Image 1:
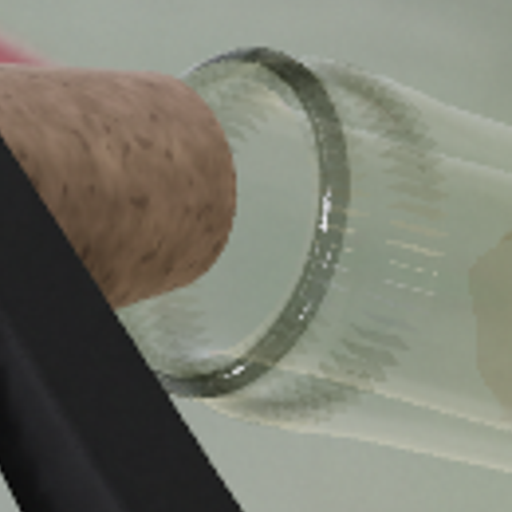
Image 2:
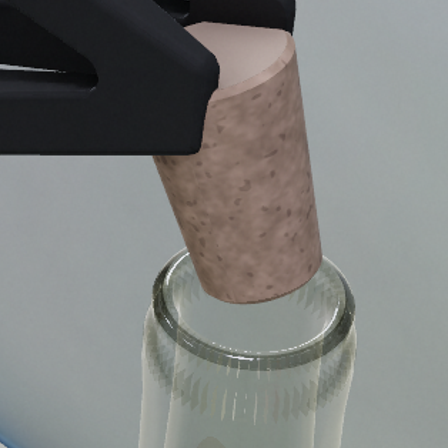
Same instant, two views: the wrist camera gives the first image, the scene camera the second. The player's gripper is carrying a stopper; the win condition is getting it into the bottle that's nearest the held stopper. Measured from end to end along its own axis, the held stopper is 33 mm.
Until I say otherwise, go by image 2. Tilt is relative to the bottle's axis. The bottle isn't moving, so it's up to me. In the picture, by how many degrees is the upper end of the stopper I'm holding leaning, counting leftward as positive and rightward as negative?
17°
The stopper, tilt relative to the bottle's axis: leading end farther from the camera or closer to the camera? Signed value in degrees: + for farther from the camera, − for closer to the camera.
-10
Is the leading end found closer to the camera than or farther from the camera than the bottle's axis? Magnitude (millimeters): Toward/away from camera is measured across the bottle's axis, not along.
Closer, 2 mm
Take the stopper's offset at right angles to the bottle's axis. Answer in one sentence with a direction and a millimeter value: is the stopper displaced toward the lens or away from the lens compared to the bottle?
It is displaced 2 mm toward the lens.
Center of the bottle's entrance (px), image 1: [204, 216]
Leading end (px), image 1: [157, 179]
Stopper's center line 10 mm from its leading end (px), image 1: [64, 193]
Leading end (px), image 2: [262, 274]
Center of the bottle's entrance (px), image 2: [254, 294]
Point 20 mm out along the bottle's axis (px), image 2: [265, 181]
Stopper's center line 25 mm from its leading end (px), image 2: [222, 112]
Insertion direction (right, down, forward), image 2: [-0.06, 0.74, 0.67]
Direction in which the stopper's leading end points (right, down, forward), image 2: [0.22, 0.84, 0.49]
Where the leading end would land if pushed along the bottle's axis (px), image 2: [259, 302]
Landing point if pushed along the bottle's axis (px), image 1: [209, 193]
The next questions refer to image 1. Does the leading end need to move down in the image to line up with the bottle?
Yes
